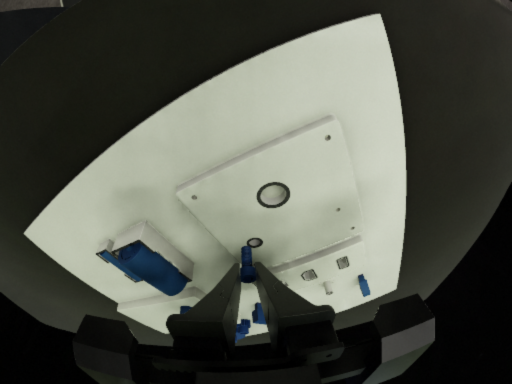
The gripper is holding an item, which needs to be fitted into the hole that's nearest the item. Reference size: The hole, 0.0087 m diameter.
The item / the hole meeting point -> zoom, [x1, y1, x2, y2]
[200, 190, 300, 290]
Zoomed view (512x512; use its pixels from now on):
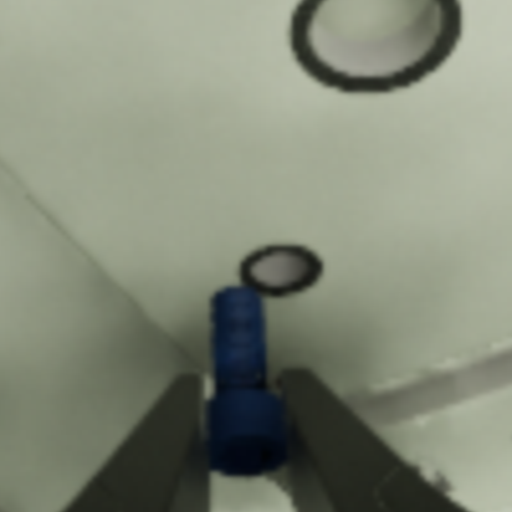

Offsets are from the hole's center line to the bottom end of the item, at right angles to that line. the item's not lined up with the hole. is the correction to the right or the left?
to the right

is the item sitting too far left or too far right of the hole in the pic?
too far left

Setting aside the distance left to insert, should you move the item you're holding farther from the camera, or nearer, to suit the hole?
Nearer

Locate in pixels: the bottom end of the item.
[237, 301]

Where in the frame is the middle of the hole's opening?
[280, 271]

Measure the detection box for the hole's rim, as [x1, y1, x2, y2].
[252, 253, 309, 288]

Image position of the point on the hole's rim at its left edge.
[251, 273]

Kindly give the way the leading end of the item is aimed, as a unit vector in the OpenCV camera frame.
[-0.08, -0.61, 0.79]

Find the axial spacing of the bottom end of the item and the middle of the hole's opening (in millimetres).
0.7

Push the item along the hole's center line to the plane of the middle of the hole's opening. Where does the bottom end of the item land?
[237, 297]

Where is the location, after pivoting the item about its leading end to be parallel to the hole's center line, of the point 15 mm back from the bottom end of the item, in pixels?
[242, 379]
